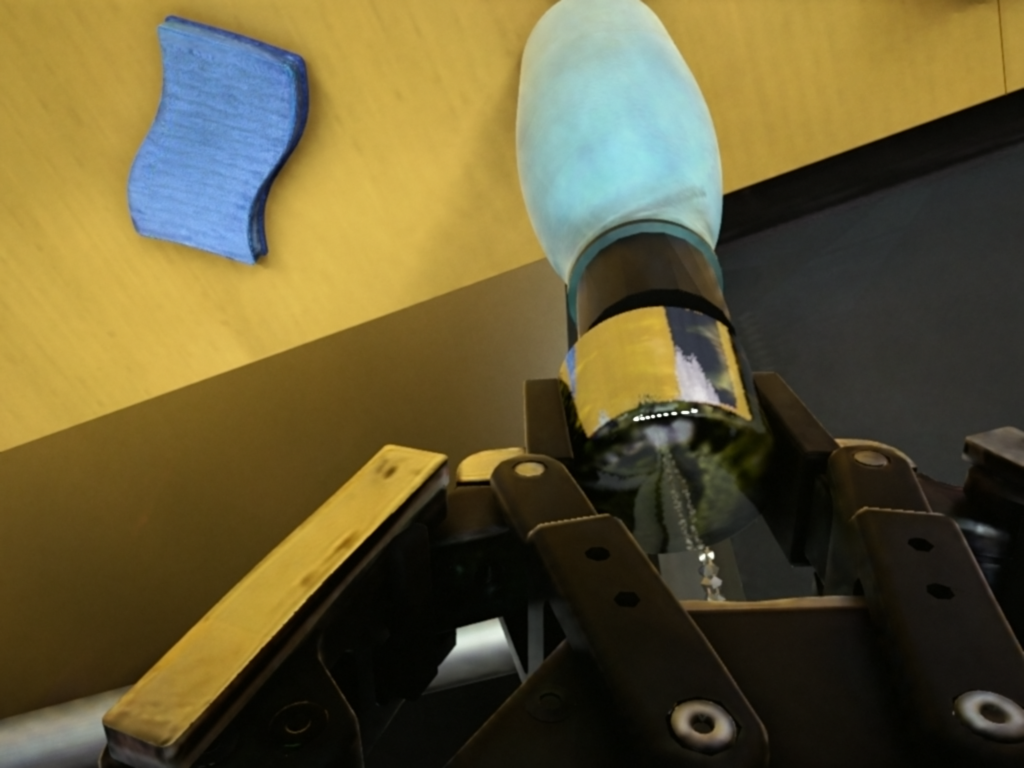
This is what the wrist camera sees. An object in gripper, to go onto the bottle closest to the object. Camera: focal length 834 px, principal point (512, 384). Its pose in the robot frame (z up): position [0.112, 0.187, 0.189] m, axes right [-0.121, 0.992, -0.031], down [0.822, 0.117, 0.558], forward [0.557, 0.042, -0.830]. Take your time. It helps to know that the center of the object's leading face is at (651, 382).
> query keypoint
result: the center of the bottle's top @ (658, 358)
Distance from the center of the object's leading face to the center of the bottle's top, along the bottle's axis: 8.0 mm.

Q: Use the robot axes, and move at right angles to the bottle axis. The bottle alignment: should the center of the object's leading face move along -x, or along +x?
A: -x
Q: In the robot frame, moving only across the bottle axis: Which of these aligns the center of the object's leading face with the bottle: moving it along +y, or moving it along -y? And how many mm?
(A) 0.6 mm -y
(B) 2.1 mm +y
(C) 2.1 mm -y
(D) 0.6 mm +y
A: B
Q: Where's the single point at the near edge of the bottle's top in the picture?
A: (644, 290)
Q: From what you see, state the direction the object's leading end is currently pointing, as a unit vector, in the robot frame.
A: [-0.11, -0.04, -0.99]
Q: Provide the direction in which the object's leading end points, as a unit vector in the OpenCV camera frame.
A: [0.01, -0.65, 0.76]
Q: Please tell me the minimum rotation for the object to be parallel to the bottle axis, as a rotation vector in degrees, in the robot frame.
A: [2, -6, 0]
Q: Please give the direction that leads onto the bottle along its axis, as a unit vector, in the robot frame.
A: [0.00, 0.00, -1.00]
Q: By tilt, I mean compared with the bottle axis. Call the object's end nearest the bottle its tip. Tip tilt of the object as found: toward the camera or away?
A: As found, the tip is tilted 6.7° toward the camera.
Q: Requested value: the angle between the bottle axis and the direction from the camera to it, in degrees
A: 33.0 degrees
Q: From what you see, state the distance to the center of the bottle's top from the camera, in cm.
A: 18.1 cm
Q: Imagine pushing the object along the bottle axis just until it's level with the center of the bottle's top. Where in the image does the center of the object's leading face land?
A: (647, 361)
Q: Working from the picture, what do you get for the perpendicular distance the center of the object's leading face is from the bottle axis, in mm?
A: 2.4 mm
